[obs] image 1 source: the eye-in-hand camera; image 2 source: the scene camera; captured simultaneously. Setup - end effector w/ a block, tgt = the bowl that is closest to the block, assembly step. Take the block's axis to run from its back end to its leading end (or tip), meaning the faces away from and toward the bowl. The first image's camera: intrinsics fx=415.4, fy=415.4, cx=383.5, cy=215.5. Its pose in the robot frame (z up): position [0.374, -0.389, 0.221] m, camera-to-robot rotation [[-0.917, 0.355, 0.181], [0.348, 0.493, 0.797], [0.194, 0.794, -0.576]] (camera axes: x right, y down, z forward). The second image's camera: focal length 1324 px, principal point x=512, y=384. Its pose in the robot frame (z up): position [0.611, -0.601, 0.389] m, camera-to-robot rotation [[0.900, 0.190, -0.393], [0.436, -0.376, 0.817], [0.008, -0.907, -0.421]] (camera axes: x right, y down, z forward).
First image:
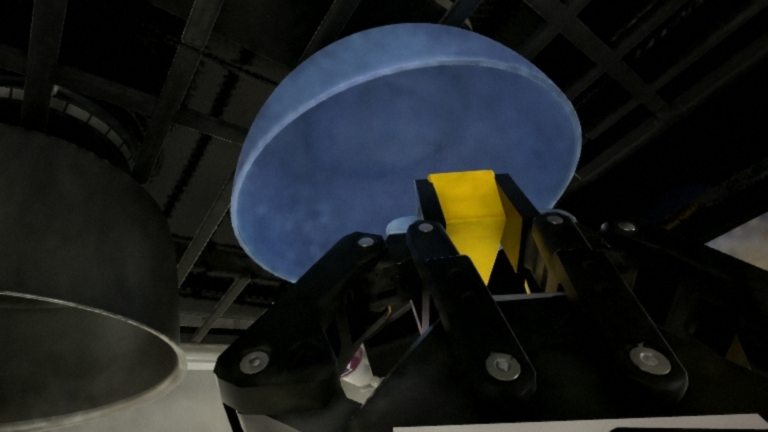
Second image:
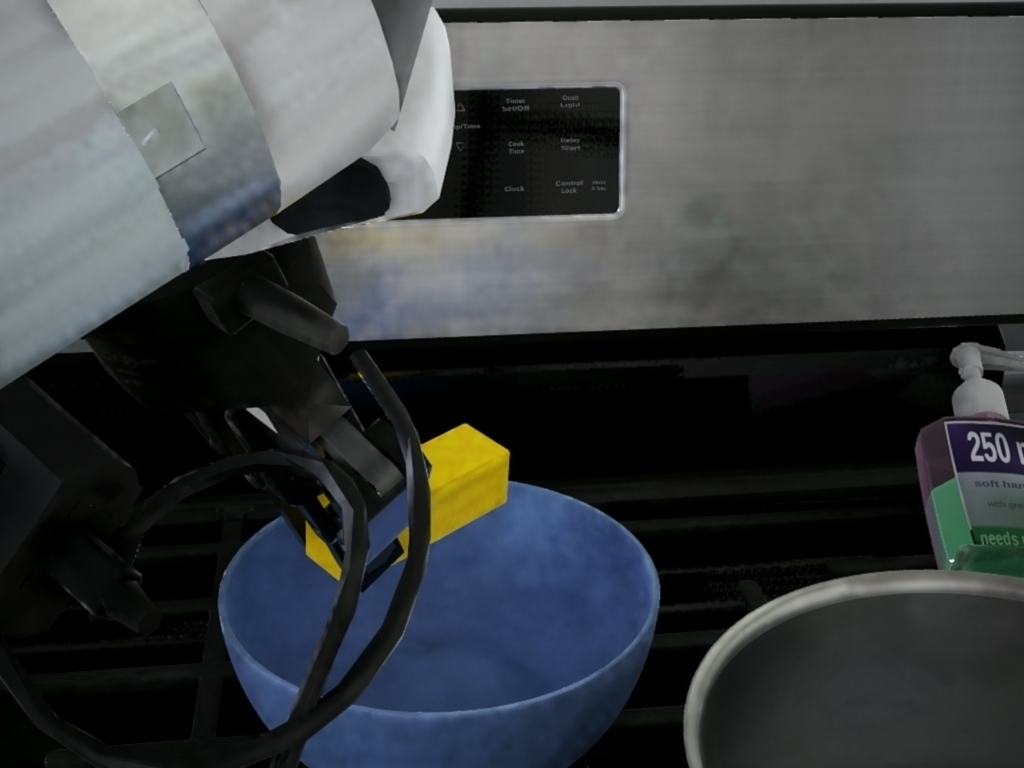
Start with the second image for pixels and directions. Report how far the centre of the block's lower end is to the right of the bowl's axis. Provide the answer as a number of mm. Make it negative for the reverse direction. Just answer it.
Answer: -11.6

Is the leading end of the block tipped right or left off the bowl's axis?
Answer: Left

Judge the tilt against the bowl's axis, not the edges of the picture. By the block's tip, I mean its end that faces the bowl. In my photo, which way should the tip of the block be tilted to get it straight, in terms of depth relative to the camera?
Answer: Toward the camera

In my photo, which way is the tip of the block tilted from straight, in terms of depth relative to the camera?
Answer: Away from the camera

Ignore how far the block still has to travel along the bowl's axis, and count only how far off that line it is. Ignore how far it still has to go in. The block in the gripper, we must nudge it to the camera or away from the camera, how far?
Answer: To the camera, 9.1 mm.

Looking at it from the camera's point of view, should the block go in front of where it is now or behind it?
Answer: front
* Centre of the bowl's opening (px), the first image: x=411, y=209
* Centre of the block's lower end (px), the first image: x=450, y=231
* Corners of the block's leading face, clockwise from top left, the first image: x=427, y=172, x=493, y=168, x=467, y=274, x=419, y=277
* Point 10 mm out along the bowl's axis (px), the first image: x=416, y=225
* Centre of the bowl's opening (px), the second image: x=440, y=580
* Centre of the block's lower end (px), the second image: x=409, y=528
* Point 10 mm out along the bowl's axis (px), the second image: x=440, y=558
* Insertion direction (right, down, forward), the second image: [-0.01, 0.91, 0.42]
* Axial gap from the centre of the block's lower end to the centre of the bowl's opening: 18.4 mm
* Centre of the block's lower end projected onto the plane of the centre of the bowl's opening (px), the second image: x=410, y=568
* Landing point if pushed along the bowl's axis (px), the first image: x=440, y=201
